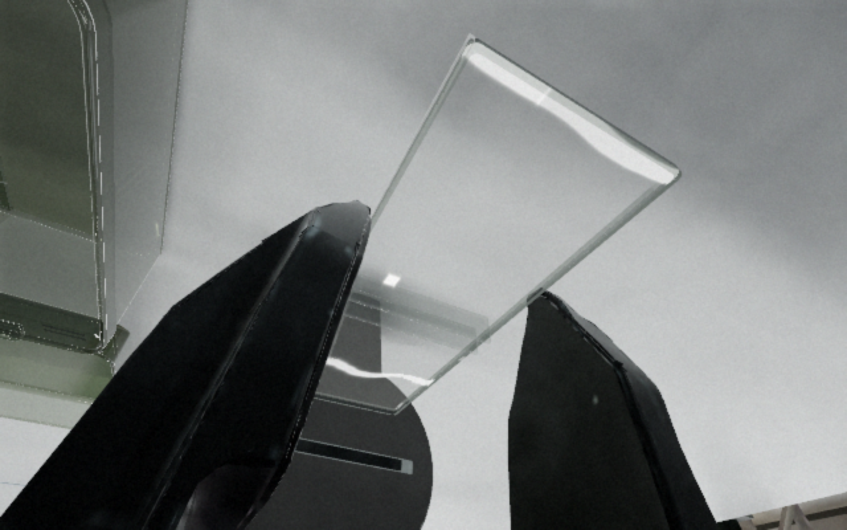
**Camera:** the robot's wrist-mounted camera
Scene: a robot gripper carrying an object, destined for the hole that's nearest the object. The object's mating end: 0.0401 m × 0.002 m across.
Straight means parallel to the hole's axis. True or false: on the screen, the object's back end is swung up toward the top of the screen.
False

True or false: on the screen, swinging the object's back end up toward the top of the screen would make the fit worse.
False

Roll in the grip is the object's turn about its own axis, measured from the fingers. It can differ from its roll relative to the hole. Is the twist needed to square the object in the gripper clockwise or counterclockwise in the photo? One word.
clockwise

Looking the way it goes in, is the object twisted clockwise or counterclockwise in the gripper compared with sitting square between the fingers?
It's twisted counterclockwise in the gripper.

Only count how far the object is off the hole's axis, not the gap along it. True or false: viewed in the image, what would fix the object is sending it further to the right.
True

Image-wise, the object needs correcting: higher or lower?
Lower

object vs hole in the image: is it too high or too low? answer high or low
high
